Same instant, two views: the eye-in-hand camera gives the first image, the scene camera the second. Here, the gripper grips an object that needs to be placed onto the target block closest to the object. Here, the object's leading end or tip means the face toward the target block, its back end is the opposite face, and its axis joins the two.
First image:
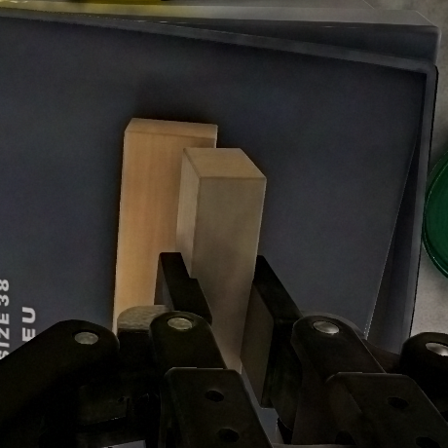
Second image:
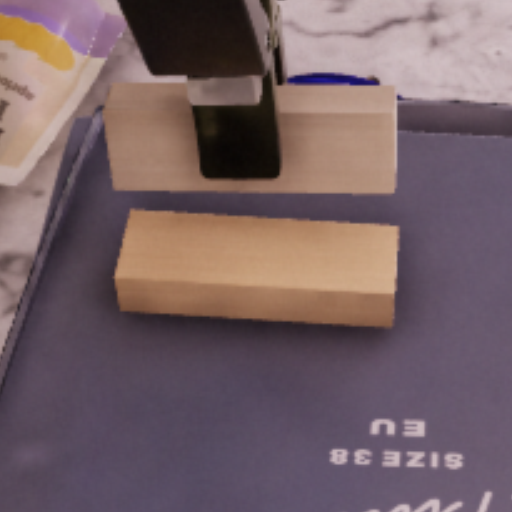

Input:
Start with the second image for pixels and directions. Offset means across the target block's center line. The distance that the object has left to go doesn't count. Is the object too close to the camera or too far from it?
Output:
Too far
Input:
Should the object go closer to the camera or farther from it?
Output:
Closer
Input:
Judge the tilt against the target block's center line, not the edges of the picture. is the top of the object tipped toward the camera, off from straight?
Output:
no
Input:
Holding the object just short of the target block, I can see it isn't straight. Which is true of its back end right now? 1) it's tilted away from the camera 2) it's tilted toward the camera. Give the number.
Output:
1
